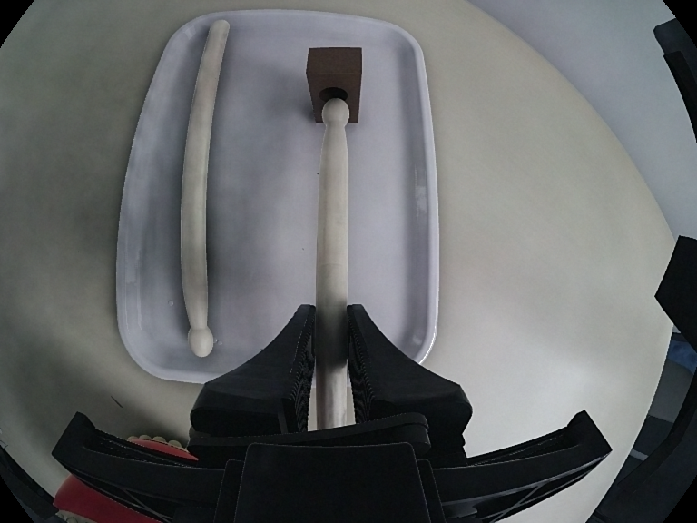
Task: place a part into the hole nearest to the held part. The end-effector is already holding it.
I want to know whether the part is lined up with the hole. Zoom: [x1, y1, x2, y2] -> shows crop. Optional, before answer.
[280, 70, 400, 190]
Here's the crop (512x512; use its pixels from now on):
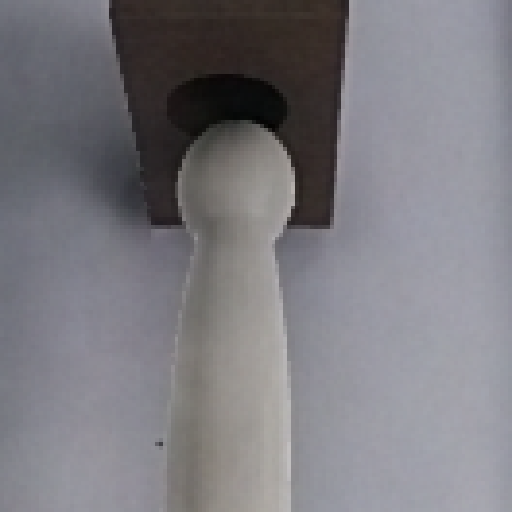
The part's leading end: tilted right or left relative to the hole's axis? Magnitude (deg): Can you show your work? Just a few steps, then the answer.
Leading end at [238, 128]
30 mm back along its center line: [231, 326]
If it were straight, that would be at [230, 333]
The difference has a component of 0.8 px right
At about 8.54 px/mm, that's 0.8 / 8.54 = 0.1 mm
Its back end leans asin(0.1 / 30) = 0° that way
Answer: 0°
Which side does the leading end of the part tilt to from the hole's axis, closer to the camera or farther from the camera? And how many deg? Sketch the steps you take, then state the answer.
If it were straight, the part would be seen about 55° from end-on
It's seen about 52° from end-on
Its back end leans 55 - 52 = 3° closer to the camera, so its leading end points farther from the camera
Answer: 3° farther
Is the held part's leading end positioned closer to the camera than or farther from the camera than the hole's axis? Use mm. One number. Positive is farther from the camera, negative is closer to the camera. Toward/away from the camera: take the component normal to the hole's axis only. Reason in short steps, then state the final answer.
Leading end at [238, 128], hole at [226, 109]
Gap along the axis ≈ 0.8 mm
Pushed straight in, it lands at [238, 124]
Its miss has a component of 14.1 px farther from the camera
Scale that way ≈ 4.38 px/mm
Offset = 14.1 / 4.38 = 3.2 mm
Answer: 3.2
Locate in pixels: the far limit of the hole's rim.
[225, 142]
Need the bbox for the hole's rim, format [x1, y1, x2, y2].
[165, 73, 288, 142]
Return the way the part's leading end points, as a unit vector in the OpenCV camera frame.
[0.01, -1.00, 0.10]
